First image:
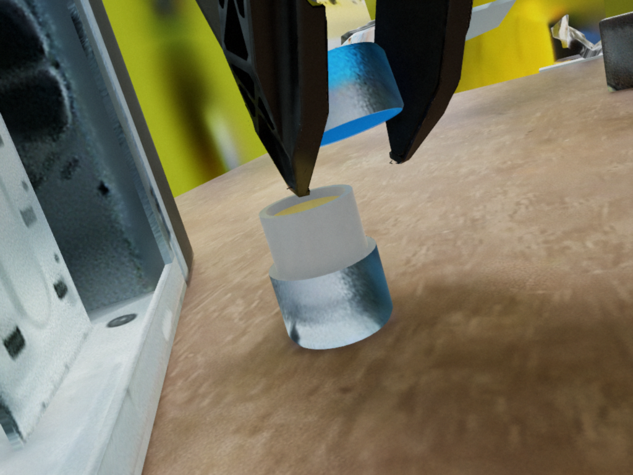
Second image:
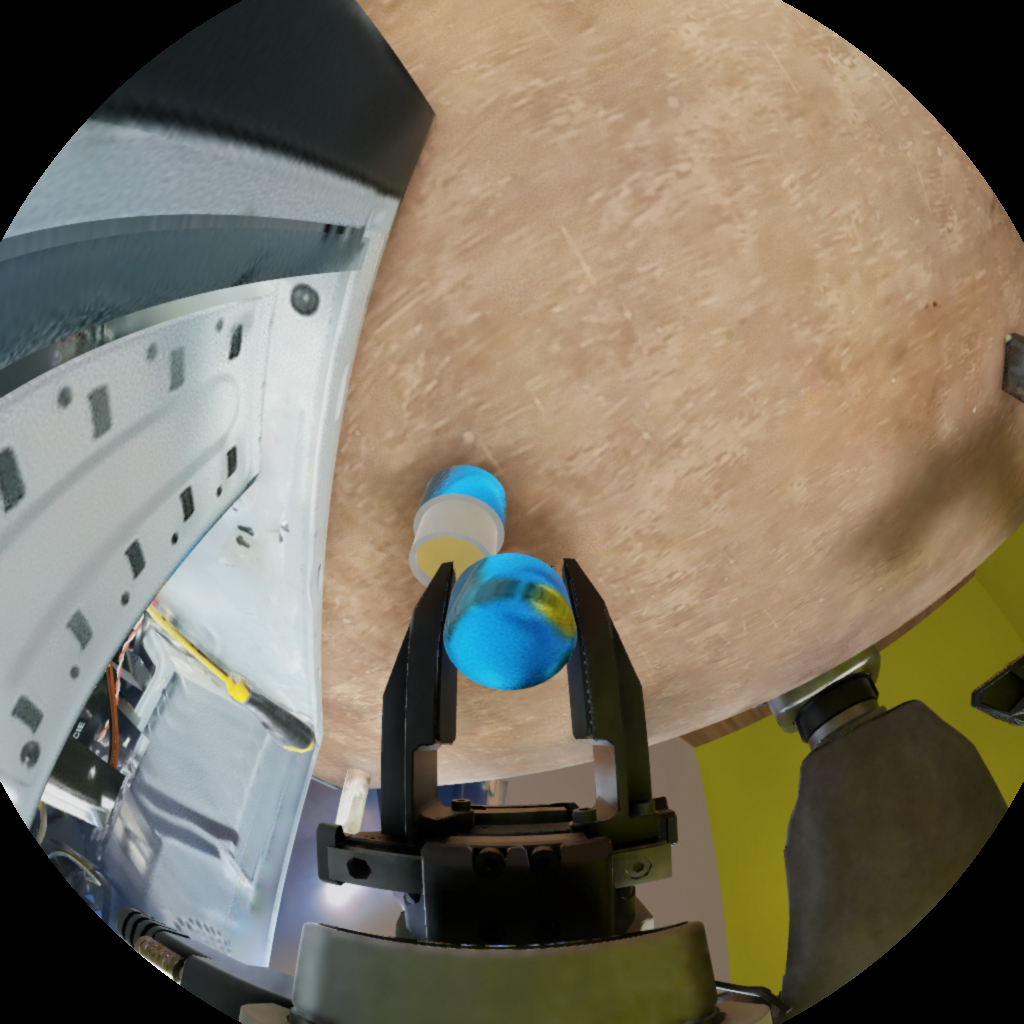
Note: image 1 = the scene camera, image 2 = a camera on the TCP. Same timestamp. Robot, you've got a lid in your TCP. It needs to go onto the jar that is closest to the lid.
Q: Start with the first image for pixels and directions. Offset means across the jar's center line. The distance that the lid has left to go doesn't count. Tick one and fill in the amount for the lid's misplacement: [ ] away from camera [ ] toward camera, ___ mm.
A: Away from camera, 7.6 mm
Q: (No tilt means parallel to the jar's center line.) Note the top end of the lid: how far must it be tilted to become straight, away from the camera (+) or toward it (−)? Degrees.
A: -15°
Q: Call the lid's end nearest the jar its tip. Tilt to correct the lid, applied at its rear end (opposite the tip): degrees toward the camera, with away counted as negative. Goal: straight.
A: 15°
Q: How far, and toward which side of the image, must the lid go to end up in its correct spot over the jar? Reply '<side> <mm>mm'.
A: left 17.0mm
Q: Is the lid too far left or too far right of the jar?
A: right
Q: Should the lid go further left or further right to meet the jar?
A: left
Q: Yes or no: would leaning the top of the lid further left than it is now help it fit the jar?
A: no
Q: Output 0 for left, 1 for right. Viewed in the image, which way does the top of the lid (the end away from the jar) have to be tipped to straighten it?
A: 1
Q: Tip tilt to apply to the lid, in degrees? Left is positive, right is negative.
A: +4°
